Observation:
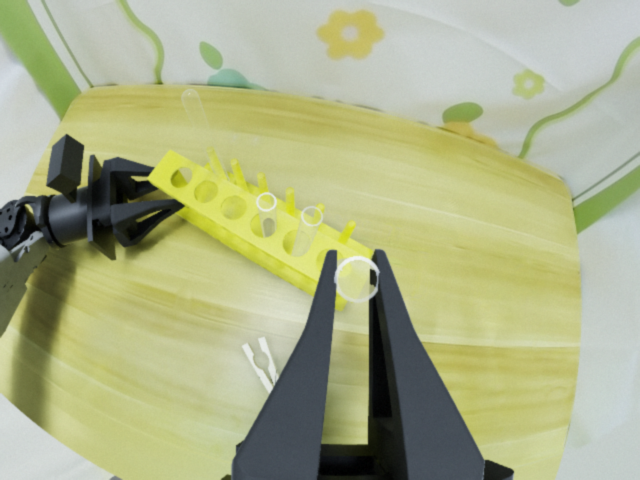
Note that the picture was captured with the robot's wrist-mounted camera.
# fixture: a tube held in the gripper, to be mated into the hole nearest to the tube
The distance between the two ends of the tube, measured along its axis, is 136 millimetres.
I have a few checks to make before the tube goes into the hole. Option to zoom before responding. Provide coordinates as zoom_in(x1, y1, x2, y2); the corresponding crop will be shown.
zoom_in(290, 220, 390, 320)
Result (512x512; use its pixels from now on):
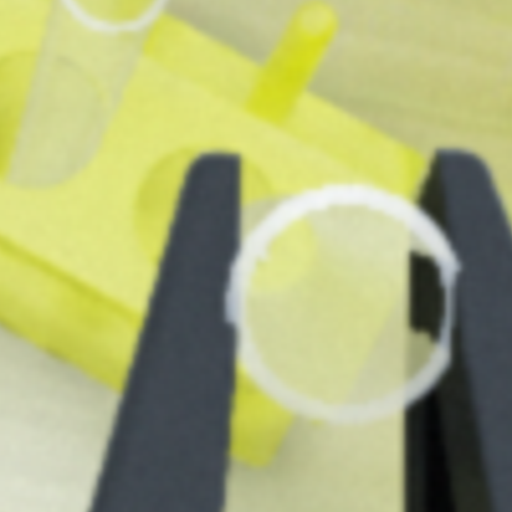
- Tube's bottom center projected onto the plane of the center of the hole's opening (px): (258, 256)
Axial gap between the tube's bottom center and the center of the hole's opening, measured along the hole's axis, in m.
Can't tell exactly when looking along the axis: probably 0.0000 to 0.0170 m. A look from the side would settle it.
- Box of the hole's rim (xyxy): [135, 146, 279, 287]
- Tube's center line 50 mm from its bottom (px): (282, 256)
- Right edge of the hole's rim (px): (279, 217)
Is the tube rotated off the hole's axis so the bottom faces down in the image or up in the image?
Up
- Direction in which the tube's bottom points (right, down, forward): [0.04, 0.07, 1.00]
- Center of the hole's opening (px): (207, 216)
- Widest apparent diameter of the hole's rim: 144 px
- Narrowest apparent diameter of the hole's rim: 139 px
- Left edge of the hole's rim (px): (135, 214)
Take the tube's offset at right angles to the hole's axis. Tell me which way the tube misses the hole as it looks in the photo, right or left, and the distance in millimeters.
Right, 8.1 millimeters
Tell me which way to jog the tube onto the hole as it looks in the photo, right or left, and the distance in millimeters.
Left, 8.1 millimeters
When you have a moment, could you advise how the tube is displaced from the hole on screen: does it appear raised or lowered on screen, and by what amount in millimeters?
Lowered, 6.4 mm
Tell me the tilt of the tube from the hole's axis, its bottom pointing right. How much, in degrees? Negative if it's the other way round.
7.2
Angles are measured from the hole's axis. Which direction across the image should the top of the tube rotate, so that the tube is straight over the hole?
Right
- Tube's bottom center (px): (267, 245)
